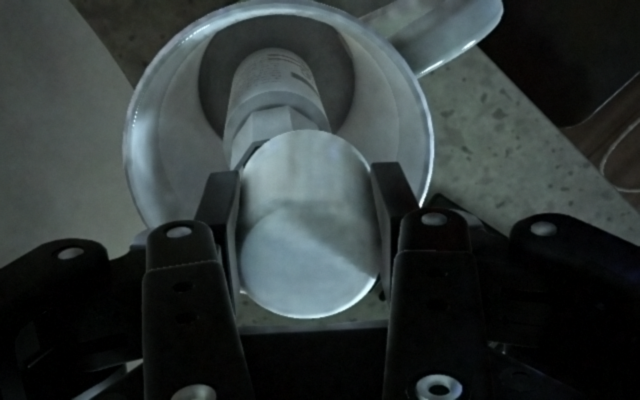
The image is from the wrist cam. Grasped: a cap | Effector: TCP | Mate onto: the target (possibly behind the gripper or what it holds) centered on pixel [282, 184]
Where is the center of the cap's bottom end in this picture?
(307, 188)
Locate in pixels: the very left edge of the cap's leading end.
(242, 195)
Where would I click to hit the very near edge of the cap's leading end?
(297, 127)
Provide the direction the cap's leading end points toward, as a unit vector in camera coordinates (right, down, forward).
[-0.03, -0.48, 0.88]
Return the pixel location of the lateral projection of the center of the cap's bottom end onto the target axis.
(284, 198)
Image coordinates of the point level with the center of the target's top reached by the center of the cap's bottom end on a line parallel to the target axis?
(304, 174)
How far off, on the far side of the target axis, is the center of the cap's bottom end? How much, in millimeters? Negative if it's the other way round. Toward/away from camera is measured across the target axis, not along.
-2
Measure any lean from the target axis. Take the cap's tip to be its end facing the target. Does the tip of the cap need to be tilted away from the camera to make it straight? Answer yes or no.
yes
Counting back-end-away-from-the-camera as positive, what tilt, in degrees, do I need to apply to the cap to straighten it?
-6 degrees
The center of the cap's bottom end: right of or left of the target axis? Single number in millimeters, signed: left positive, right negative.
-6
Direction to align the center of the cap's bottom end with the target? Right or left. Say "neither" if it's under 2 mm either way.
left
